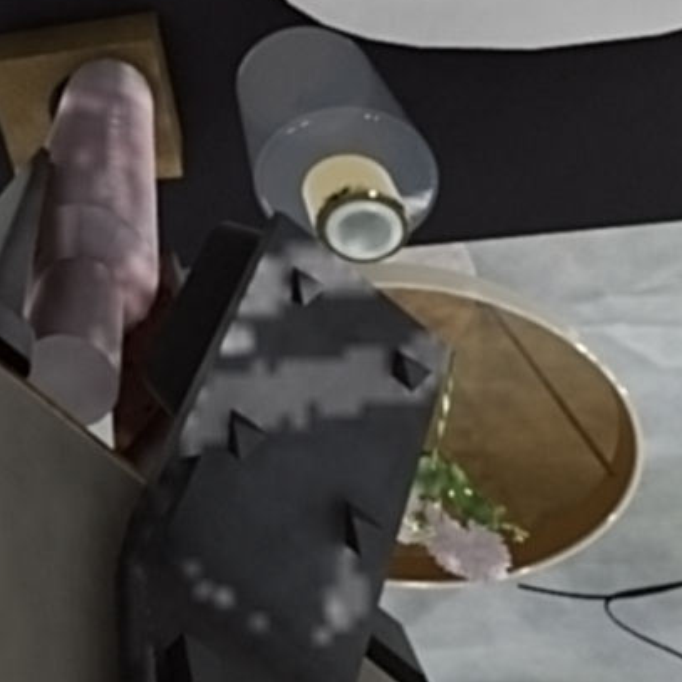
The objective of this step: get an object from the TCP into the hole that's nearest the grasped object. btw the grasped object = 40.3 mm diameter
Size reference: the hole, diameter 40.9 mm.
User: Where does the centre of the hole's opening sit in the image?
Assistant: (93, 111)

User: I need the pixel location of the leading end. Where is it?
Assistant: (107, 100)

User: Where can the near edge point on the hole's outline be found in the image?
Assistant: (101, 75)

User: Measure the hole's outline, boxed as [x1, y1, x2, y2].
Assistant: [51, 73, 136, 148]

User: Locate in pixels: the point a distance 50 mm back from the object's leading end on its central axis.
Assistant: (99, 154)

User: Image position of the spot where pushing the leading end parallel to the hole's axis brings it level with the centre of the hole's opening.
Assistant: (109, 94)

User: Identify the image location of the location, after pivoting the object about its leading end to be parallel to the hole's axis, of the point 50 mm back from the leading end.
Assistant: (91, 175)

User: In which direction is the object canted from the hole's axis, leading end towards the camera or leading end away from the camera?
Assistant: Away

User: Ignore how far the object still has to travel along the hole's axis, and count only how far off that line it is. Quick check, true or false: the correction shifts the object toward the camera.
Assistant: False

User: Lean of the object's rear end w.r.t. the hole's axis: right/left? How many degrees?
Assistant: Right, 1°

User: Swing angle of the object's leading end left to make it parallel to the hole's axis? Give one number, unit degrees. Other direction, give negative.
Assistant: -1
